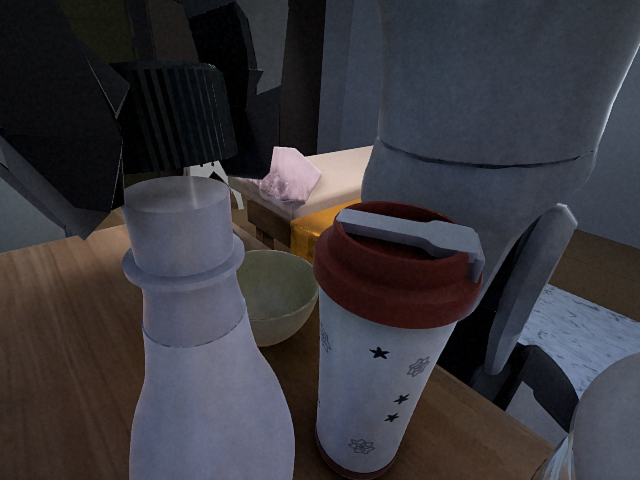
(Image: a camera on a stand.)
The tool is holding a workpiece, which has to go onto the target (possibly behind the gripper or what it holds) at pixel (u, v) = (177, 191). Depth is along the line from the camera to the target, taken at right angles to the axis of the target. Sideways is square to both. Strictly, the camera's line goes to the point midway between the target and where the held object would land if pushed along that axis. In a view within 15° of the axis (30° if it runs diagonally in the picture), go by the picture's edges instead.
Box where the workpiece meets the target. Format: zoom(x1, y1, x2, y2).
zoom(60, 60, 260, 260)
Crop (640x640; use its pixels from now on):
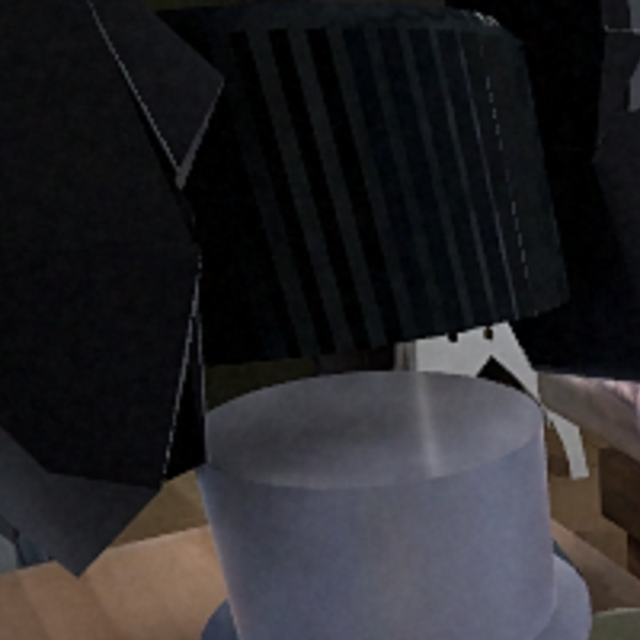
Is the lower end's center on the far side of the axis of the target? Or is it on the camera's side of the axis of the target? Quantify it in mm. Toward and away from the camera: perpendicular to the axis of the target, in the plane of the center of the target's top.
0.2 mm to the camera's side
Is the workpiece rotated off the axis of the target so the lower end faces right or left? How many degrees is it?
6° right
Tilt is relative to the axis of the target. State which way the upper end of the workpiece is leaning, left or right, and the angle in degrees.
Left, 6 degrees
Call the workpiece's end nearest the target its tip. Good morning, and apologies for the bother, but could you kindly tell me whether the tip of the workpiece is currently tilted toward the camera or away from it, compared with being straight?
Toward
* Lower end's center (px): [363, 323]
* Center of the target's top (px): [375, 421]
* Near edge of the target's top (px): [385, 486]
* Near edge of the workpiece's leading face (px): [363, 349]
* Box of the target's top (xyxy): [191, 370, 541, 488]
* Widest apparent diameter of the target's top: 351 px
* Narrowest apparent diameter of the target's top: 114 px
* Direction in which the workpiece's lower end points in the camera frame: [0.09, 0.92, 0.39]
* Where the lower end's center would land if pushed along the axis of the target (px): [378, 421]
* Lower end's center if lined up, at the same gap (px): [359, 323]
